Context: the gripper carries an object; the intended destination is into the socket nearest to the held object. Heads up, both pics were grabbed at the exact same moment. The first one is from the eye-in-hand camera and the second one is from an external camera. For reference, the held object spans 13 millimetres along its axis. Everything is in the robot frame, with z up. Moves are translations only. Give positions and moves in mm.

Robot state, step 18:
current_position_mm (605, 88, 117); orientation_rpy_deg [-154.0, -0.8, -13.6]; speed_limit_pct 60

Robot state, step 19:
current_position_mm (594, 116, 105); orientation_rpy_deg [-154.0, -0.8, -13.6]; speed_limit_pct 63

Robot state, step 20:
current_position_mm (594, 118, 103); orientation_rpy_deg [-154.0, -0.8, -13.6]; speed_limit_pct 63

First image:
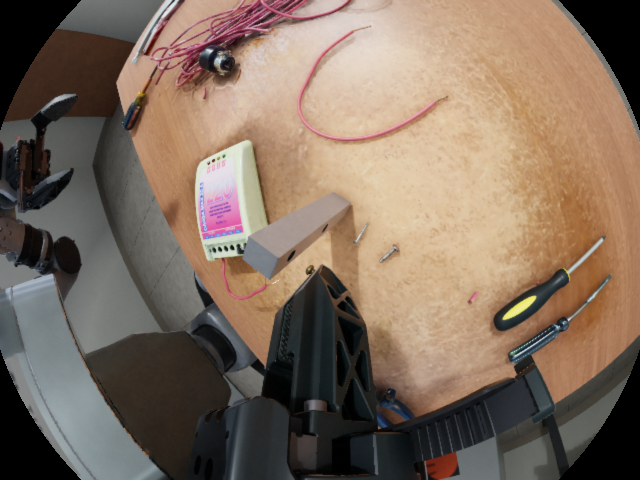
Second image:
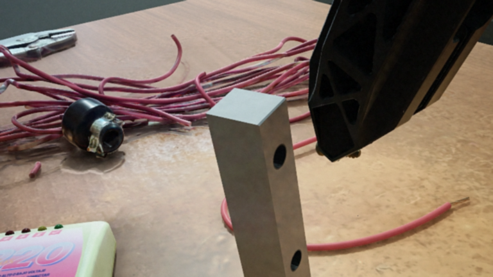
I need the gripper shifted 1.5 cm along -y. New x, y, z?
(594, 103, 103)
